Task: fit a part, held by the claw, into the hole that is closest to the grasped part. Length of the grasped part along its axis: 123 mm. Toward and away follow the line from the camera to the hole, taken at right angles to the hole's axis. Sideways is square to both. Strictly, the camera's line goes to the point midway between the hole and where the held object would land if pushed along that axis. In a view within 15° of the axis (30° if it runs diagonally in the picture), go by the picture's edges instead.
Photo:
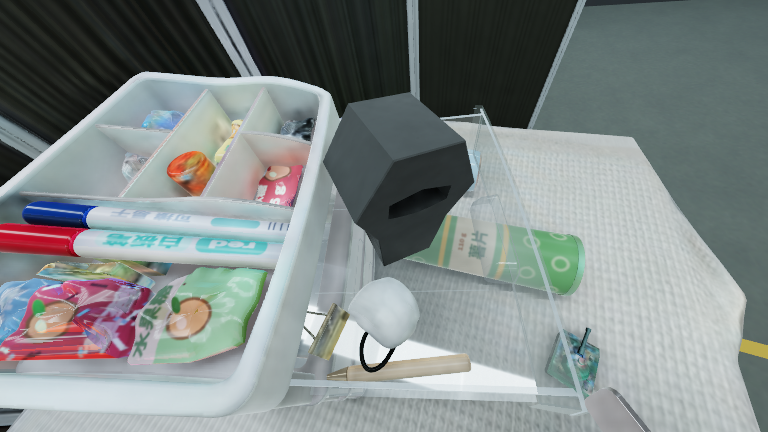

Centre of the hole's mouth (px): (420, 201)
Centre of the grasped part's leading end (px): (595, 392)
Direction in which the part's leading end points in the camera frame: [-0.22, -0.62, 0.76]
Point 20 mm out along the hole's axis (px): (439, 226)
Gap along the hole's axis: 101.4 mm
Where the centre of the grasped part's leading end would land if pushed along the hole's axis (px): (424, 187)
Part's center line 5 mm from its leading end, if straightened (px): (610, 410)

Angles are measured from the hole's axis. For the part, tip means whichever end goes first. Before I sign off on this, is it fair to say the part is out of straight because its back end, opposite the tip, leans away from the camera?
No

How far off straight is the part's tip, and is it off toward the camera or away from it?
17°, away from the camera

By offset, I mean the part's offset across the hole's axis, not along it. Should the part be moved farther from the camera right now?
Yes

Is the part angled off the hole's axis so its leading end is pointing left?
No

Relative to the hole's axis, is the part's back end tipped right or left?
Left
